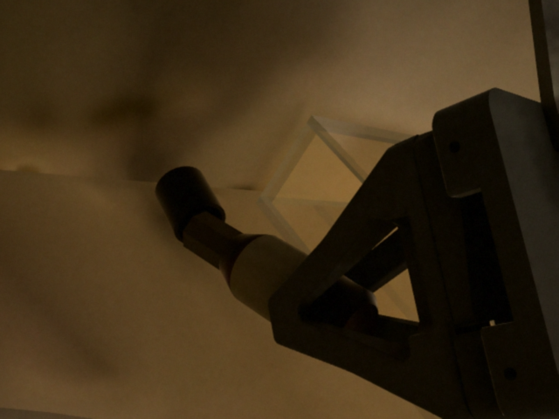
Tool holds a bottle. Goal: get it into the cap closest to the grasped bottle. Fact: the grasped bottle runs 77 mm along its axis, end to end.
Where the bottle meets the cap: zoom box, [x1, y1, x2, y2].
[110, 100, 340, 330]
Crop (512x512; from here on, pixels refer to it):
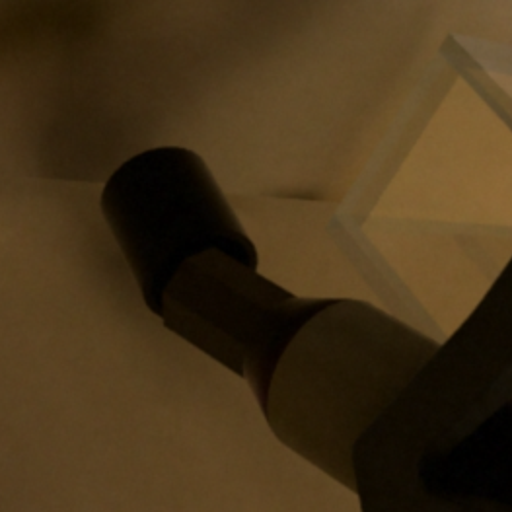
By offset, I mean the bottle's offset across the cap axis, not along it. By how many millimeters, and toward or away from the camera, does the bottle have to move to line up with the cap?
4.6 mm away from the camera.
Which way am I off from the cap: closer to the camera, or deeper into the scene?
Closer to the camera.
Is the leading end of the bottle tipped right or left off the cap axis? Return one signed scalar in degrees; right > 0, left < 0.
-21.4
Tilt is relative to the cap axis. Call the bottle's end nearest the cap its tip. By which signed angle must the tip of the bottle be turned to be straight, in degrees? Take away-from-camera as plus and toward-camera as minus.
-4.3°
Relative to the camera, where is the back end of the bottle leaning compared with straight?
Toward the camera
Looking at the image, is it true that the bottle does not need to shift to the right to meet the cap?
No
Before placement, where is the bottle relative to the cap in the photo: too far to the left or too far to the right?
It's too far to the left.
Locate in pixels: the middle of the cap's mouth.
(201, 275)
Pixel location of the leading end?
(199, 293)
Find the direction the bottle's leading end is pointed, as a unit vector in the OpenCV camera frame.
[-0.70, -0.38, 0.61]
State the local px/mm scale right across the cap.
5.9
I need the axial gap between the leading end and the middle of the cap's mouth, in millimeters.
7.5 mm
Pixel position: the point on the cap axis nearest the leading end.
(216, 304)
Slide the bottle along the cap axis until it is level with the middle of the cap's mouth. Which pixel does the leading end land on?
(184, 264)
